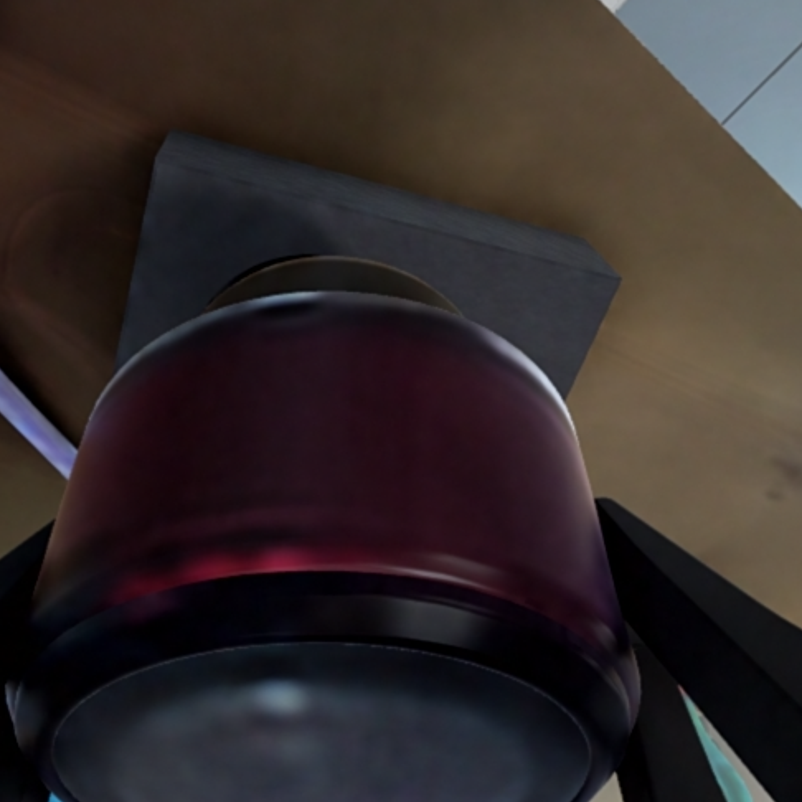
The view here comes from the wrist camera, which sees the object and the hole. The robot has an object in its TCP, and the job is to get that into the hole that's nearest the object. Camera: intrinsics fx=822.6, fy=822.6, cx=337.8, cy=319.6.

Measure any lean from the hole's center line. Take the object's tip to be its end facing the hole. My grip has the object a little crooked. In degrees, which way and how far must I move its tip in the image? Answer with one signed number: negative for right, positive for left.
5°

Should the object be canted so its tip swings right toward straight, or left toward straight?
Left

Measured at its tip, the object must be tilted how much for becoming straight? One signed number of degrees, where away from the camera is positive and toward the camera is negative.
+13°

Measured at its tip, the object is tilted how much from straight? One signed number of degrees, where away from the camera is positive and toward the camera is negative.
-13°

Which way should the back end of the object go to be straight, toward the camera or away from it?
Toward the camera, by 13°.

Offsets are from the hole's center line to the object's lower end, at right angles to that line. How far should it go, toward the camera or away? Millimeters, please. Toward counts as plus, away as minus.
-20 mm

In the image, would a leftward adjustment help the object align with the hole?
Yes

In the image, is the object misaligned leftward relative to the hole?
No
